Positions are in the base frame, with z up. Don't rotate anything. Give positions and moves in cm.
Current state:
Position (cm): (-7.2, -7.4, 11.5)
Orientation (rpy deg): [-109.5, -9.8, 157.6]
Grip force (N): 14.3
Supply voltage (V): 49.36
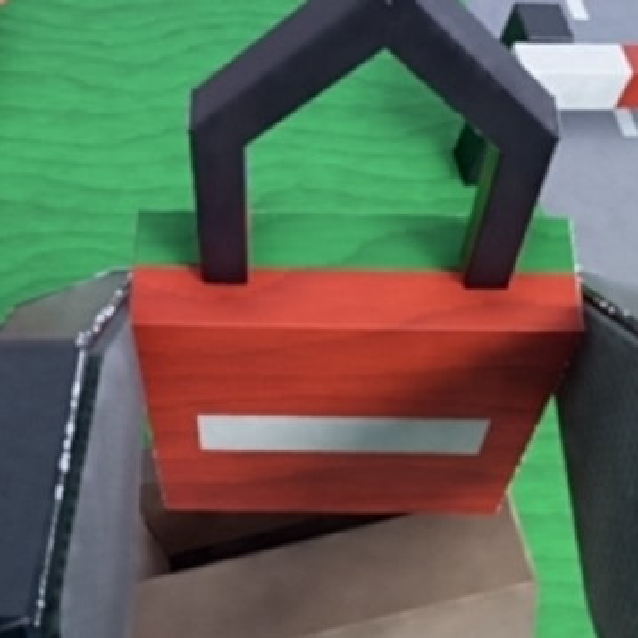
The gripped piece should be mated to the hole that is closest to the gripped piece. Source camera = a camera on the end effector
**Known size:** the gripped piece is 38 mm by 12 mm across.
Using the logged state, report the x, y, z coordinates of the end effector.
(-7.2, -7.4, 11.5)
